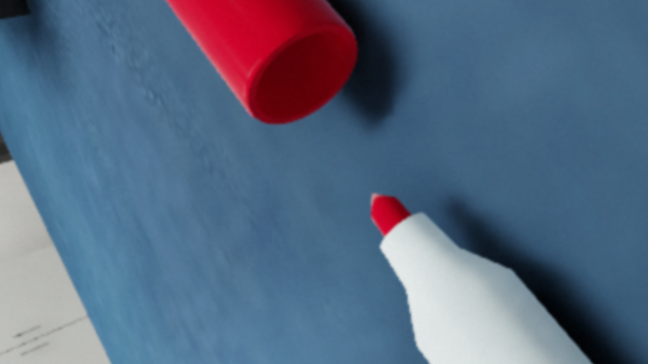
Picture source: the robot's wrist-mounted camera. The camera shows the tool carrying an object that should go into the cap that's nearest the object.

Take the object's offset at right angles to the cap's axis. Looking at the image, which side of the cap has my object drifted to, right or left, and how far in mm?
Left, 2 mm
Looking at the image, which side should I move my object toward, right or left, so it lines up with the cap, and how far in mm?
Right, 2 mm
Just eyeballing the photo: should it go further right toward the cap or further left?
It should go further right.
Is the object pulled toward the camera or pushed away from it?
pushed
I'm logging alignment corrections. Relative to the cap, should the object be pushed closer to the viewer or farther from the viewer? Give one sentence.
It should be pushed closer to the viewer.
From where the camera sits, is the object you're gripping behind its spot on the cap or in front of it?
Behind
